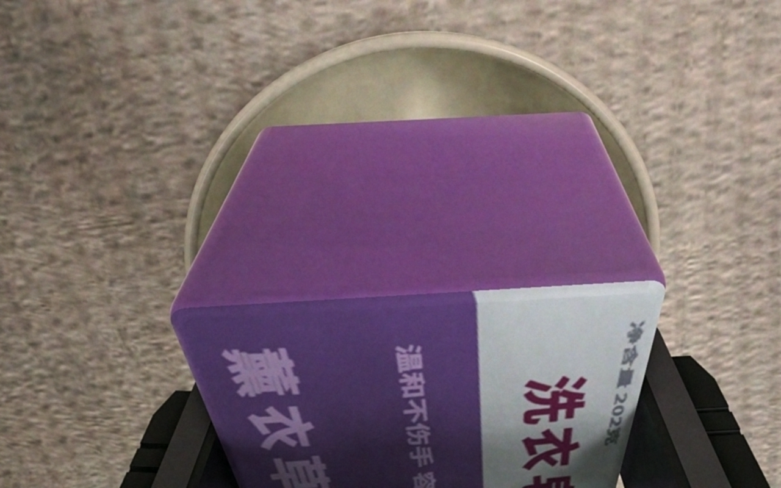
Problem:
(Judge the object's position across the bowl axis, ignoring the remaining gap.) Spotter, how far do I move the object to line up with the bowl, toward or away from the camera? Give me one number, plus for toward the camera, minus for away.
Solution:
-17.1 mm
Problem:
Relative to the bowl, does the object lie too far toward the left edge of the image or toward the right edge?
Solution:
It lies too far toward the right edge.
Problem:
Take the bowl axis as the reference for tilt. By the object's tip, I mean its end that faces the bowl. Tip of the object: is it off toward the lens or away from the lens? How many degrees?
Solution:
Toward the lens, 12°
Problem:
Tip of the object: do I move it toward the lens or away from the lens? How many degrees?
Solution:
Away from the lens, 12°
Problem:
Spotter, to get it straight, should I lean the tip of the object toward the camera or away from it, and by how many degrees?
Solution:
Away from the camera, 12°
